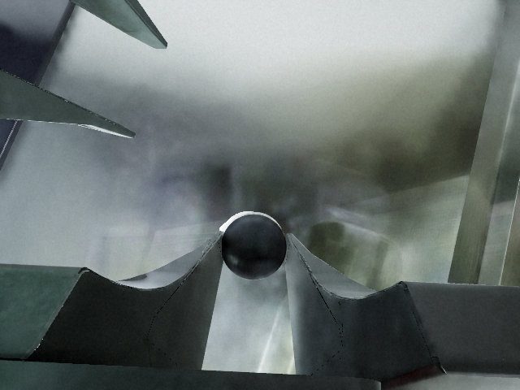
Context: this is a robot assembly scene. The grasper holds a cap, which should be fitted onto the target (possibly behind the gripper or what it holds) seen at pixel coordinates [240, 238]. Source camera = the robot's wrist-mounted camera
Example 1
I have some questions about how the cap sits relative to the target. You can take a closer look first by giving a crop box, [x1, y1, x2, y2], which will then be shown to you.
[180, 190, 300, 310]
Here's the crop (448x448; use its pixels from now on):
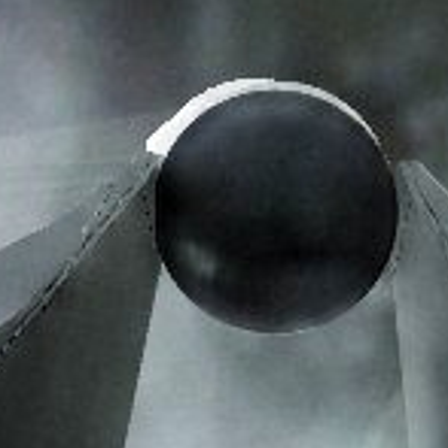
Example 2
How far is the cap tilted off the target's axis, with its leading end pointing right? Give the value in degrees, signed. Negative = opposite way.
-7
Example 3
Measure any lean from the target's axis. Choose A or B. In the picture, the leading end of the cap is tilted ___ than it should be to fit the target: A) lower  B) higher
B
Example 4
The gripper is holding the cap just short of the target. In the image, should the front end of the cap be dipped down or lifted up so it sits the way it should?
down
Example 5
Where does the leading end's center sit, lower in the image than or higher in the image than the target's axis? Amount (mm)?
lower, 2.0 mm
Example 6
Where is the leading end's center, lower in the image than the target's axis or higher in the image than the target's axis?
lower
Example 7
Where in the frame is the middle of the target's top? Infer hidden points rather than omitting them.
(225, 179)
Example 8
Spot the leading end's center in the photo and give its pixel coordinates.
(278, 191)
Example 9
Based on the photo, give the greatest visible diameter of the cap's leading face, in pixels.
222 px
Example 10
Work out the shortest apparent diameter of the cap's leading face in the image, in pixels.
220 px
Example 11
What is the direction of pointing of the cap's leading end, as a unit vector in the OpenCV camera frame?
[0.01, 0.02, 1.00]
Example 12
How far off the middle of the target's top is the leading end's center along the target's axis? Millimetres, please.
Hard to tell when looking along the axis: probably 0 to 9 mm. A side view would help.
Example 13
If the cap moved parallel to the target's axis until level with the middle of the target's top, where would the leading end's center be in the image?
(284, 191)
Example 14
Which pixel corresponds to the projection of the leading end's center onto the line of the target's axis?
(217, 179)
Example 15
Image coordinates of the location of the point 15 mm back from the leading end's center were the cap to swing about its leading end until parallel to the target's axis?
(263, 193)
